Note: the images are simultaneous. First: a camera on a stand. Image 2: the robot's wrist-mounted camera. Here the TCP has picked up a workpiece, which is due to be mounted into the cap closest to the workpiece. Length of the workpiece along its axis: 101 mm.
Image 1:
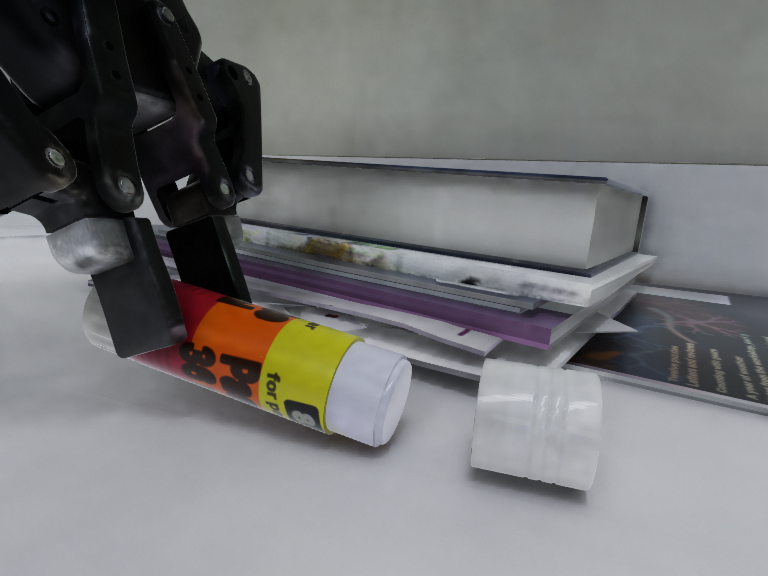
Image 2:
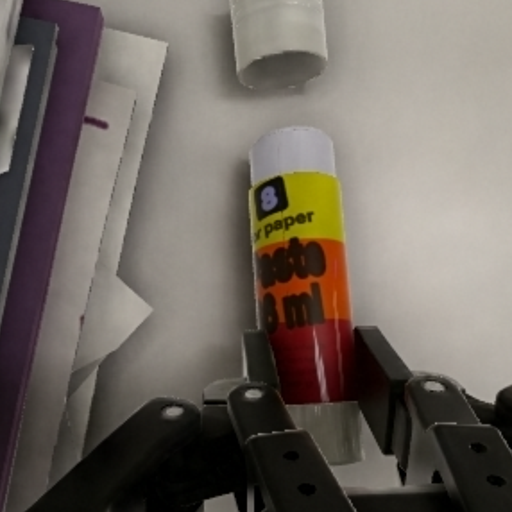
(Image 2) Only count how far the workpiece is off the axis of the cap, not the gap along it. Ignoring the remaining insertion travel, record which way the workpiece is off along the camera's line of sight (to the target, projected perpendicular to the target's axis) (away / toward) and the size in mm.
Away, 1.6 mm
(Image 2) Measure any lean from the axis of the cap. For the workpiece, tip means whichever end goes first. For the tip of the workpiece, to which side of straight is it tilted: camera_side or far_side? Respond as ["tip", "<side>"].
["tip", "far_side"]
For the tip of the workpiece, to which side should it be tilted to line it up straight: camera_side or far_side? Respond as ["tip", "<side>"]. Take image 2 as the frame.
["tip", "camera_side"]
